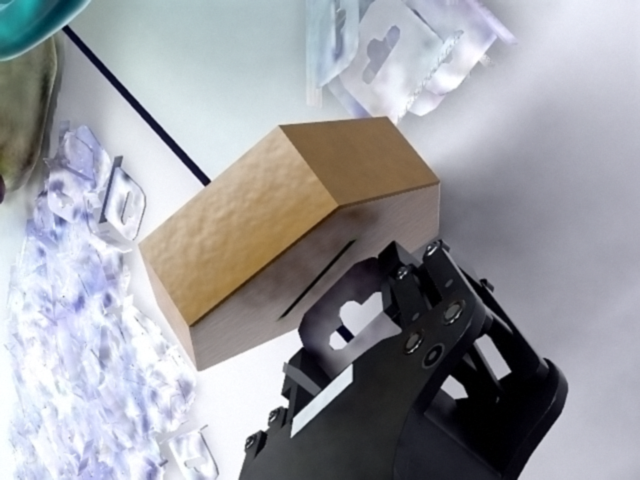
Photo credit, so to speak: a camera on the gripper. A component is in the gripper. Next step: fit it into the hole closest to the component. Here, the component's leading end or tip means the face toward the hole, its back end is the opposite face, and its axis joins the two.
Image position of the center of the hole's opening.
[315, 281]
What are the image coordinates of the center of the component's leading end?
[329, 288]
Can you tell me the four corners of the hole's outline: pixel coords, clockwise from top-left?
[349, 241], [356, 239], [285, 315], [278, 319]
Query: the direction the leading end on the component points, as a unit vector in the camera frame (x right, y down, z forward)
[-0.65, -0.72, 0.23]
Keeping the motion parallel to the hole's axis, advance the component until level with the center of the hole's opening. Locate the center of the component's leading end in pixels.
[324, 281]
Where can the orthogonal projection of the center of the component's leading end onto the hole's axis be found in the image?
[320, 288]
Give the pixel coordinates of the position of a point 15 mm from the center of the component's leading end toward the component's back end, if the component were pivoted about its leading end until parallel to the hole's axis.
[357, 327]
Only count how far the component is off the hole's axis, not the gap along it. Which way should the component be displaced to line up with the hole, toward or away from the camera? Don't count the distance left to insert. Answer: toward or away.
toward
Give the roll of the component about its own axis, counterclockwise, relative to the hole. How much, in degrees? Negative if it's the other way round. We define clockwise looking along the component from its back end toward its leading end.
-20
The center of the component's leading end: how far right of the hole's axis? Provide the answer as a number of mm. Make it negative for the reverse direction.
+2
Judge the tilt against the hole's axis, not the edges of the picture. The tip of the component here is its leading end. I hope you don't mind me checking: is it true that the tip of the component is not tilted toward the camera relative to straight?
No
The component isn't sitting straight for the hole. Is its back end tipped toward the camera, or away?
Away
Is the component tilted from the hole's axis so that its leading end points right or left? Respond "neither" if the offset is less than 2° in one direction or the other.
Left
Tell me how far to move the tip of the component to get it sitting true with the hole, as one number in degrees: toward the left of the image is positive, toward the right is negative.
-6°
